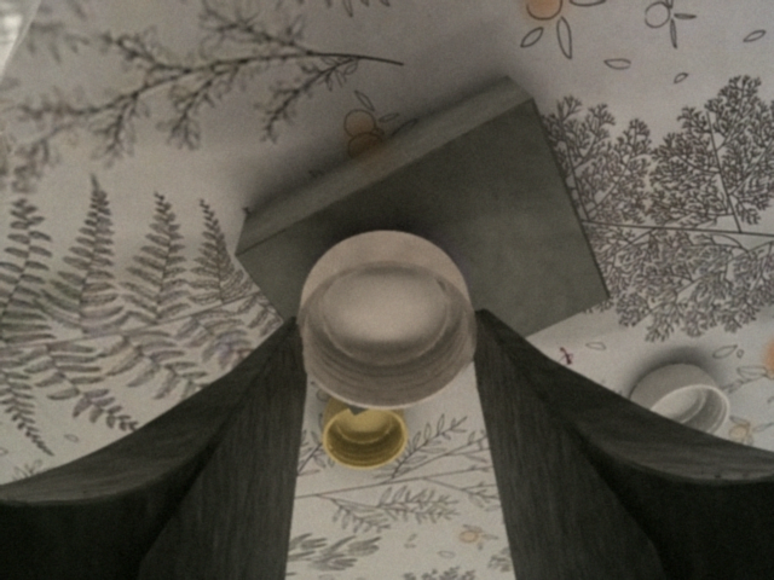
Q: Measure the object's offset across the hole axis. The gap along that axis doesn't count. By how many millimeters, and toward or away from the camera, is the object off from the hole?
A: 10 mm toward the camera.
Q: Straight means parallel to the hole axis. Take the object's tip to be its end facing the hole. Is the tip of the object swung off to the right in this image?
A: Yes.
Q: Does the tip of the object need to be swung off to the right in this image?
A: No.
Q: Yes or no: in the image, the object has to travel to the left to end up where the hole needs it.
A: No
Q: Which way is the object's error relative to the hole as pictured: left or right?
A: Left
